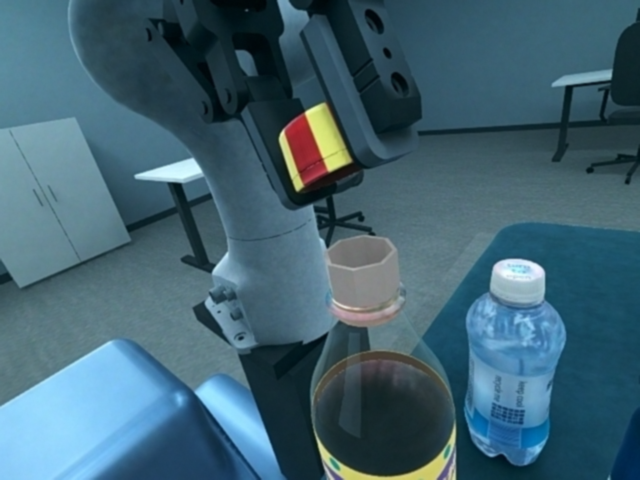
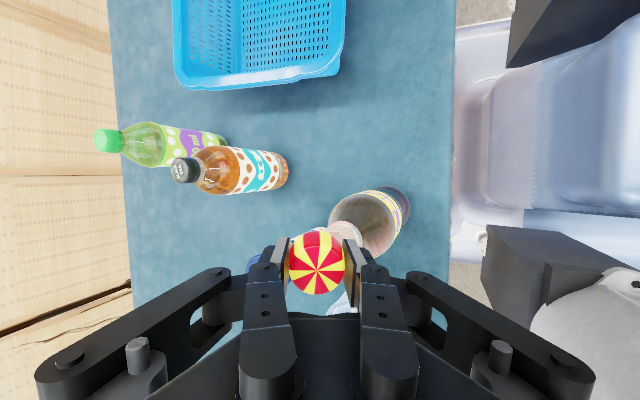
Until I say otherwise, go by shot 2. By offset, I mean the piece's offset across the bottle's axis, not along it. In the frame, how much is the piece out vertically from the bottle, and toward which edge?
2.3 mm, toward the top edge
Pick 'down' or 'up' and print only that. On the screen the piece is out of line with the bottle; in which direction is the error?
up
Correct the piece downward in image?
Yes
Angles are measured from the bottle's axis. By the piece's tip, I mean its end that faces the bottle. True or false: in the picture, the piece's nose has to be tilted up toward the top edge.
False
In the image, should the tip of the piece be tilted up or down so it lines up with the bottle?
down
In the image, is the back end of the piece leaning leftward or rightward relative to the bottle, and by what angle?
Rightward, 25°
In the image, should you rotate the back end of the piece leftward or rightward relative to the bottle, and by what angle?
Leftward, 25°
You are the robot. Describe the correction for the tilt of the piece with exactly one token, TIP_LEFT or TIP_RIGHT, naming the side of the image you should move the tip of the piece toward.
TIP_RIGHT
